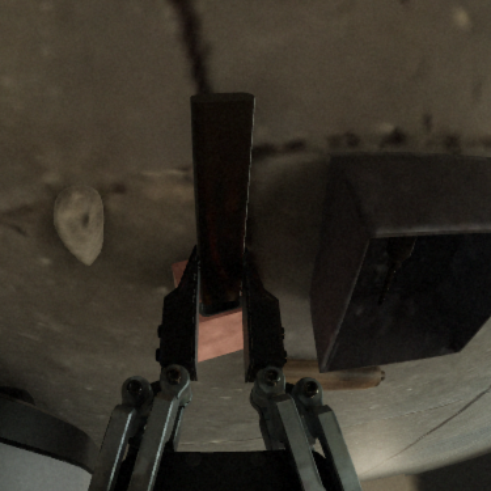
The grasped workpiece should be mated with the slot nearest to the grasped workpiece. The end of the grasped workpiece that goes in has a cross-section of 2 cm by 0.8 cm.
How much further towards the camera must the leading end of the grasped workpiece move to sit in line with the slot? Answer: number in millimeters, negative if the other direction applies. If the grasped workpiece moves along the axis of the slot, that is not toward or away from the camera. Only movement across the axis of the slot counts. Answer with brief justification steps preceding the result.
Leading end at [220, 296], slot at [220, 304]
Gap along the axis ≈ 13.3 mm
Pushed straight in, it lands at [220, 311]
Its miss has a component of 6.6 px nearer to the camera
Scale that way ≈ 1.55 px/mm
Offset = 6.6 / 1.55 = 4.3 mm
=> -4.3

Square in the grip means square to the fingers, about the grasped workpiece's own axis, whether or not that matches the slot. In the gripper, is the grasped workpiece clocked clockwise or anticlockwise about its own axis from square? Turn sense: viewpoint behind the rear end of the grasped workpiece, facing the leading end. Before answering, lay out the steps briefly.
Across its leading end, its midline runs from [200, 299] to [239, 293]
Square in the fingers, that would run from [200, 296] to [240, 296]
So it's rolled about 11° anticlockwise
=> Anticlockwise

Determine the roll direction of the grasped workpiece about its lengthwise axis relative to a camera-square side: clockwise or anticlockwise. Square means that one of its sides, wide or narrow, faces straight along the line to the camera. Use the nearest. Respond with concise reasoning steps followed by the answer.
Across its leading end, its midline runs from [200, 299] to [239, 293]
Square to the camera, that would run from [200, 296] to [240, 296]
So it's rolled about 12° anticlockwise
=> Anticlockwise

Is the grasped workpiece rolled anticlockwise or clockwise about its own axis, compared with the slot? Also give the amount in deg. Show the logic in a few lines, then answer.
Across its leading end, its midline runs from [200, 299] to [239, 293]
Matched to the slot, that would run from [201, 301] to [239, 291]
So it's rolled about 6° clockwise
=> 6° clockwise

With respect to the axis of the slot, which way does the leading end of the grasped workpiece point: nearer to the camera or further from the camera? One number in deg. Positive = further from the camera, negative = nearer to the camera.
-1

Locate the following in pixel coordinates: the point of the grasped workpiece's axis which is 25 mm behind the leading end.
[220, 262]

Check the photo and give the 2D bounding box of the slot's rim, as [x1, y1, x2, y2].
[201, 295, 239, 314]

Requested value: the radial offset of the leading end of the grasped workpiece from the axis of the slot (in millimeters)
4.2
